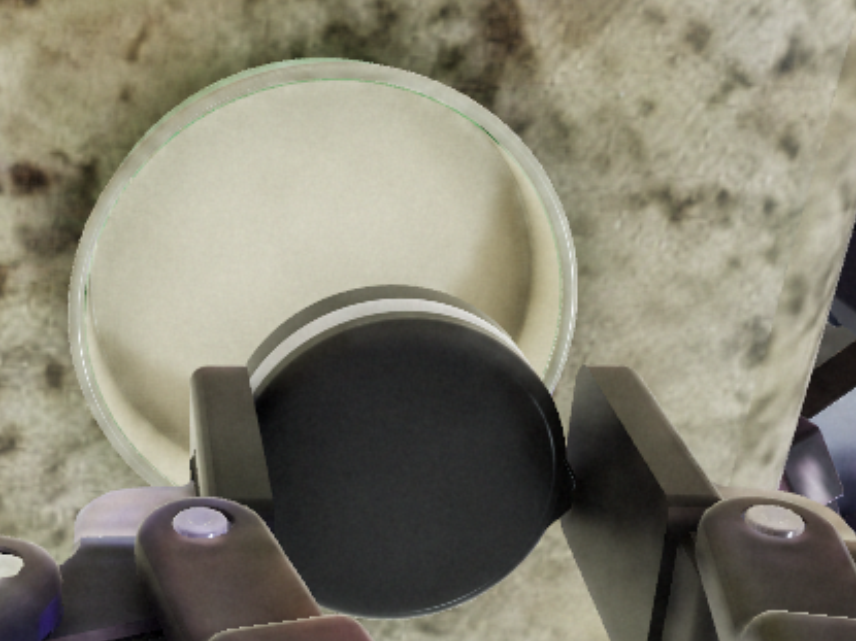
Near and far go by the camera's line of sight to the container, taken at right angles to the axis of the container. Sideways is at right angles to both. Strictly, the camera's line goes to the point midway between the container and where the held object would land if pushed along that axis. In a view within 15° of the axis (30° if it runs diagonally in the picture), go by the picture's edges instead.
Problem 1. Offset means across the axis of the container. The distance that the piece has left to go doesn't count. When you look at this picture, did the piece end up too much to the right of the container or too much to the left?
right

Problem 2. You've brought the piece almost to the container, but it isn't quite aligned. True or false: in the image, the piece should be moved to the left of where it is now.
True

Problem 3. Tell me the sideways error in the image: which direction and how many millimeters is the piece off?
Right, 1.6 mm

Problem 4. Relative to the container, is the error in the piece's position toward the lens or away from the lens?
Away from the lens
